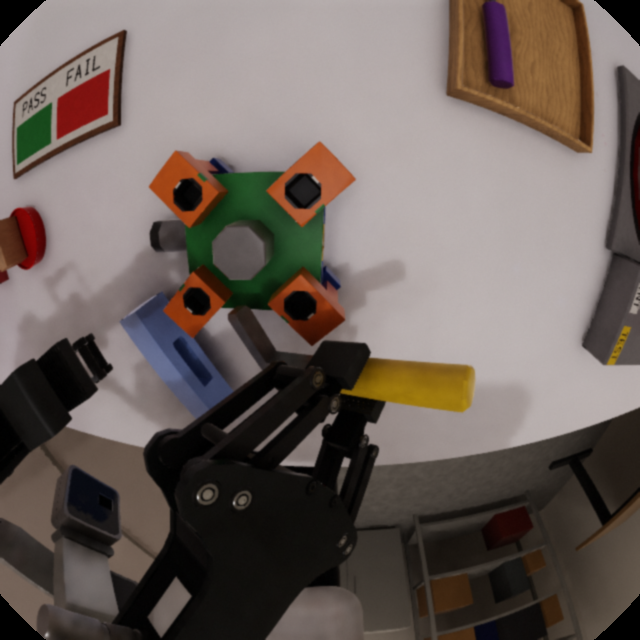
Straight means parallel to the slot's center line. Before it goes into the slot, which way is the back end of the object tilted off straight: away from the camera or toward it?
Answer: The back end is tilted 5° toward the camera.

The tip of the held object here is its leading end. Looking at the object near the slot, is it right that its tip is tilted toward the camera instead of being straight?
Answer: No

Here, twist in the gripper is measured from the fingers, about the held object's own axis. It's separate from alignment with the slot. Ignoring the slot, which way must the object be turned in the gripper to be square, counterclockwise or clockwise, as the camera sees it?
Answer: It must be turned counterclockwise in the gripper.

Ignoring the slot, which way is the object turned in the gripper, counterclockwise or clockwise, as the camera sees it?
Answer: It's turned clockwise in the gripper.

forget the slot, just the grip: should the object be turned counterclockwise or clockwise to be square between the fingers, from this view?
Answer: counterclockwise

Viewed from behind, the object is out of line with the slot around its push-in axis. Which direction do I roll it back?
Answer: Clockwise

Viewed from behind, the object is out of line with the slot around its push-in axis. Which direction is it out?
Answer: Counterclockwise

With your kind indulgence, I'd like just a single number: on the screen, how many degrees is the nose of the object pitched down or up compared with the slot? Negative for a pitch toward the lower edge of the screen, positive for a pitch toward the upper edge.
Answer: +8°

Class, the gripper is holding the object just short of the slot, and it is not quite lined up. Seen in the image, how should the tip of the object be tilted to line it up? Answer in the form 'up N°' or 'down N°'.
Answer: down 8°

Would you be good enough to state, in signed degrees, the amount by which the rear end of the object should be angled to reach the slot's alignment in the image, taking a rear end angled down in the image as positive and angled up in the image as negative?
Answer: -8°

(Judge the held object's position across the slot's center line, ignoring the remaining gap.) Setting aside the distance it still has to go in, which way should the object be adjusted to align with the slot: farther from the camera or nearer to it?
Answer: Farther

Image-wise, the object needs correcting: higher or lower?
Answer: Lower

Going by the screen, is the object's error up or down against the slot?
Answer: The error is up on the screen.
